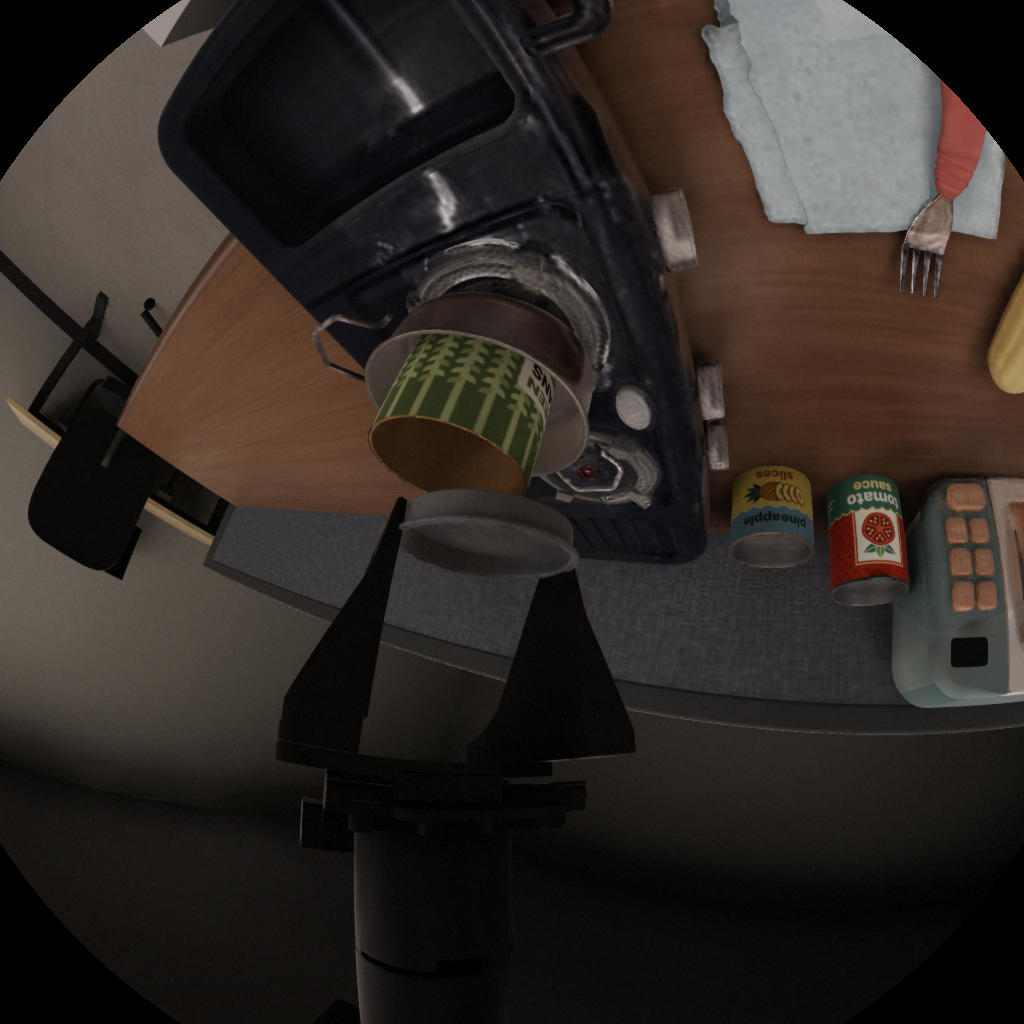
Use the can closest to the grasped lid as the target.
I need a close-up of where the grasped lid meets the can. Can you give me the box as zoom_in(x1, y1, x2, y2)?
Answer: zoom_in(220, 240, 750, 770)
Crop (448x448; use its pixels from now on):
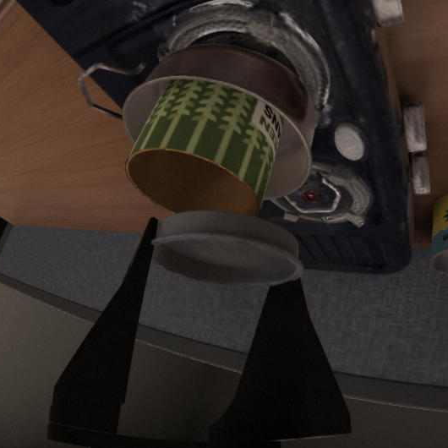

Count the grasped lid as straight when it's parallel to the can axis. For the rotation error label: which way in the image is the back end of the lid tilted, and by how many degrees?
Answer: Right, 9°

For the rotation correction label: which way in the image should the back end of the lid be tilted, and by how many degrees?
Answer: Left, 9°

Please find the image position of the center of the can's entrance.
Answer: [191, 192]

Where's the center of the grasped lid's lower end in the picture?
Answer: [226, 241]

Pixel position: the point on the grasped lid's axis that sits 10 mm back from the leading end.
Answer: [223, 264]

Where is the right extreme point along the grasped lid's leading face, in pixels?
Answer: [293, 253]

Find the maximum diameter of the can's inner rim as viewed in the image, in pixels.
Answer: 137

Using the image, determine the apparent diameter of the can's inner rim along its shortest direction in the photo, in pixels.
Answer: 60

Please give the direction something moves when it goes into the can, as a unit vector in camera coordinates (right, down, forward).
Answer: [0.27, -0.88, 0.38]

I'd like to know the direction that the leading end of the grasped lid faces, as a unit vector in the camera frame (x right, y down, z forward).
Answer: [0.11, -0.92, 0.38]

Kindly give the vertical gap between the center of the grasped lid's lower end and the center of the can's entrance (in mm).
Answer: 17.5

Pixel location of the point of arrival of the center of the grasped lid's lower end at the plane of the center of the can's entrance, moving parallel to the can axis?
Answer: [238, 205]
